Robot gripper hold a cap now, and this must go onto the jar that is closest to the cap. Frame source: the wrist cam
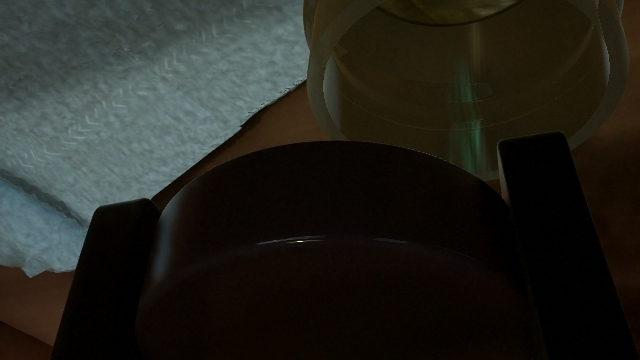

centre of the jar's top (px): (460, 95)

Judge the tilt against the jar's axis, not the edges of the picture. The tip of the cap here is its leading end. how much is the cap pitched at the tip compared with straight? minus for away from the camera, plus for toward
-5°

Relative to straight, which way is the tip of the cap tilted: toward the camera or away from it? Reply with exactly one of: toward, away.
away

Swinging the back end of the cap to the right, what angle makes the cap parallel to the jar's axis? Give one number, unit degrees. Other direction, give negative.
-5

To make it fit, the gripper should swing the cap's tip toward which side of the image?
Right
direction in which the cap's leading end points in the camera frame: [0.02, -0.75, 0.66]
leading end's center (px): (336, 265)
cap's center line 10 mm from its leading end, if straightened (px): (329, 343)

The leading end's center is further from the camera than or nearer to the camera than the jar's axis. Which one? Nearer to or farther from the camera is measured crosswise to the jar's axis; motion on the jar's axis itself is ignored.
further

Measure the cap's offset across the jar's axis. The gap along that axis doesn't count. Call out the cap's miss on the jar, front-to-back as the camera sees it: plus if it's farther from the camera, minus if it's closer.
+10.2 mm
